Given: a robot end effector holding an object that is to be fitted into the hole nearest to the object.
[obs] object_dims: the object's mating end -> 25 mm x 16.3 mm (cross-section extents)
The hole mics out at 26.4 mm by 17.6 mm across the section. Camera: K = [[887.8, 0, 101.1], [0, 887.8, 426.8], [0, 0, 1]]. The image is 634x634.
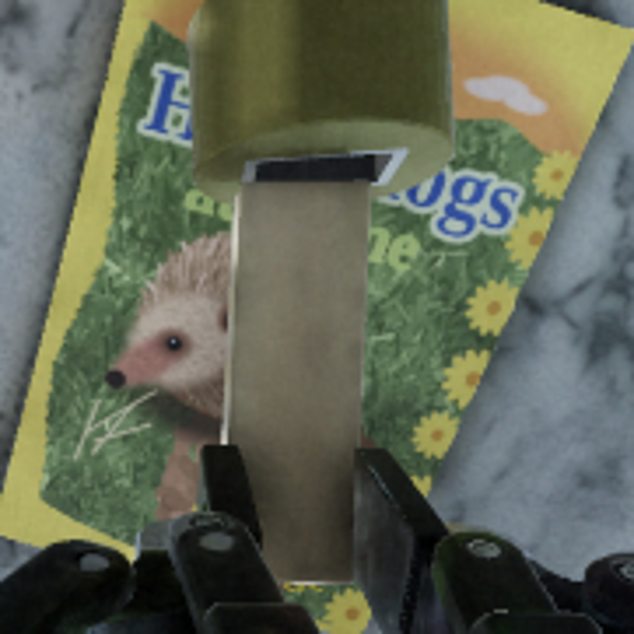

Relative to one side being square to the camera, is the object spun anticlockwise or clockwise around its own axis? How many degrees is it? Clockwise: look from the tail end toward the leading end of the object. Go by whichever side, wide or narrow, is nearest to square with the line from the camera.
clockwise, 9°
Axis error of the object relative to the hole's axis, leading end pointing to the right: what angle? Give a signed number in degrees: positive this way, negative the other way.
3
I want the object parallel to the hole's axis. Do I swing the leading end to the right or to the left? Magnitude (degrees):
left, 3°
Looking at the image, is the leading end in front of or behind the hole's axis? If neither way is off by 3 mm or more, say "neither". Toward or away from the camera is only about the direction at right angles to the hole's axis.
in front
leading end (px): (299, 192)
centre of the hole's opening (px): (319, 172)
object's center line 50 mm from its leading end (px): (295, 444)
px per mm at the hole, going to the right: 5.0
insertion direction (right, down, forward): [-0.03, -1.00, 0.06]
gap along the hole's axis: 6.0 mm
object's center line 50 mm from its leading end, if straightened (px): (309, 444)
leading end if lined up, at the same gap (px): (320, 201)
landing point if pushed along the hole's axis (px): (298, 163)
